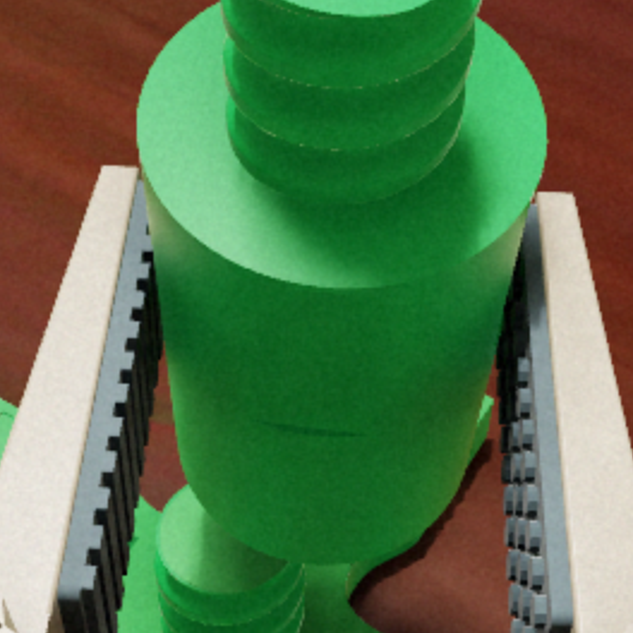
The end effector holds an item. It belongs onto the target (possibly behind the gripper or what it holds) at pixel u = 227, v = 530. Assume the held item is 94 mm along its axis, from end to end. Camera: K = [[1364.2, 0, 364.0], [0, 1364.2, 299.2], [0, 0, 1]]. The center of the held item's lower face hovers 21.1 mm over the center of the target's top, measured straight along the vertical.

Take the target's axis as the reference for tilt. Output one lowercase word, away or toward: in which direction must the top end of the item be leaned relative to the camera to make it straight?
away

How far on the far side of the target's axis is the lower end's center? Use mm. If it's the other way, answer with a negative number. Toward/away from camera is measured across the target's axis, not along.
3.5

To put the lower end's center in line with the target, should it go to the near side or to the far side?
near side
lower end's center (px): [324, 427]
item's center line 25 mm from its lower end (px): [330, 335]
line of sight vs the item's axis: 28 degrees
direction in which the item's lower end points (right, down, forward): [-0.05, 0.55, 0.83]
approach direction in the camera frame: [-0.05, 0.68, 0.73]
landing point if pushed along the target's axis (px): [321, 510]
